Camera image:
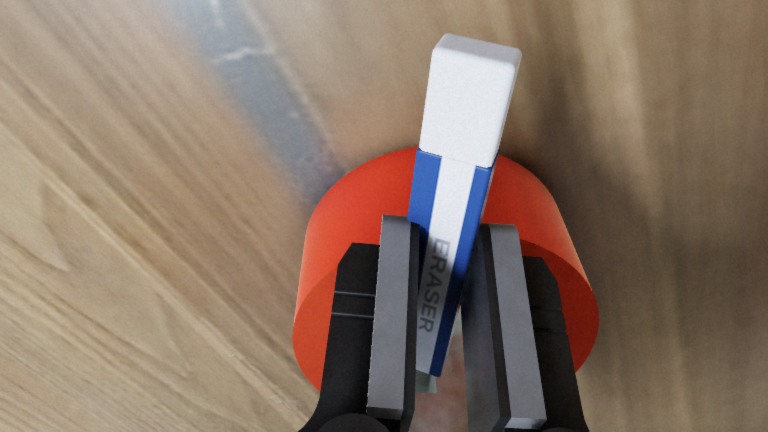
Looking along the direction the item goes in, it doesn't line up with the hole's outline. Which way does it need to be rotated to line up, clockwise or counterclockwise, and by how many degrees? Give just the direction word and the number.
counterclockwise 21
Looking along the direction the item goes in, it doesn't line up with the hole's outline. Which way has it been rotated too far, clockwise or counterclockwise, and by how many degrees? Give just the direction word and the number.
clockwise 21
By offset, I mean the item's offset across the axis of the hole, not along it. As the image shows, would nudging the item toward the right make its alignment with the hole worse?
Yes
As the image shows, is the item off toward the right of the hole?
Yes
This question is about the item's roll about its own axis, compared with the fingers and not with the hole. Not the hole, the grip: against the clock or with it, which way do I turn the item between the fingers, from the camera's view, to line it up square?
against
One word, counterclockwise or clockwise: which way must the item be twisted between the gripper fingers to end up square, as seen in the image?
counterclockwise
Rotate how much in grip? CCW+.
+18°
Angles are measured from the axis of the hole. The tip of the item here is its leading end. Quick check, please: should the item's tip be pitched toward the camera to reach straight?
Yes
